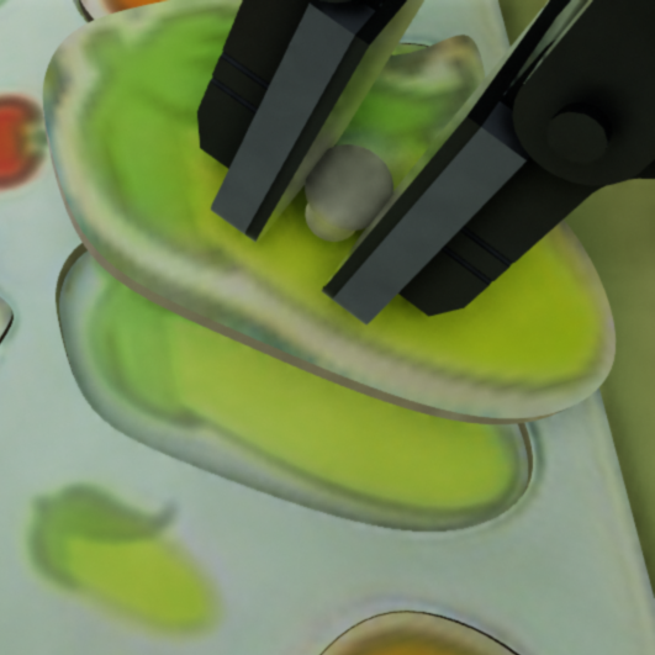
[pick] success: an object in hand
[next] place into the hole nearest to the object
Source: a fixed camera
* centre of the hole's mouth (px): (283, 352)
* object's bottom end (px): (323, 203)
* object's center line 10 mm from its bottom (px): (340, 172)
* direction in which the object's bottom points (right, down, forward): [-0.09, 0.25, 0.96]
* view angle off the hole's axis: 24°
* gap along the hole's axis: 35.7 mm
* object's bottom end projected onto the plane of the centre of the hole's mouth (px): (315, 318)
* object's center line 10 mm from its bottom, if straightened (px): (326, 161)
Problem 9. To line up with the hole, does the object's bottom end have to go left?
yes
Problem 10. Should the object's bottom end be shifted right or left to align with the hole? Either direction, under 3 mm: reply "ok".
left
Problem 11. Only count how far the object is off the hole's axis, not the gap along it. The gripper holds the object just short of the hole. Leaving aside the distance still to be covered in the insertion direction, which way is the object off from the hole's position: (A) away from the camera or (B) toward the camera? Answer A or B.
A
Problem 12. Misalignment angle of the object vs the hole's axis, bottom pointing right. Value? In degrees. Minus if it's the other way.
-11
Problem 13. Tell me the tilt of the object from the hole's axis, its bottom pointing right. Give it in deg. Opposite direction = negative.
-11
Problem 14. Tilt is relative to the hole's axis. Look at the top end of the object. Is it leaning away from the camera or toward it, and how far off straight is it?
Toward the camera, 8 degrees
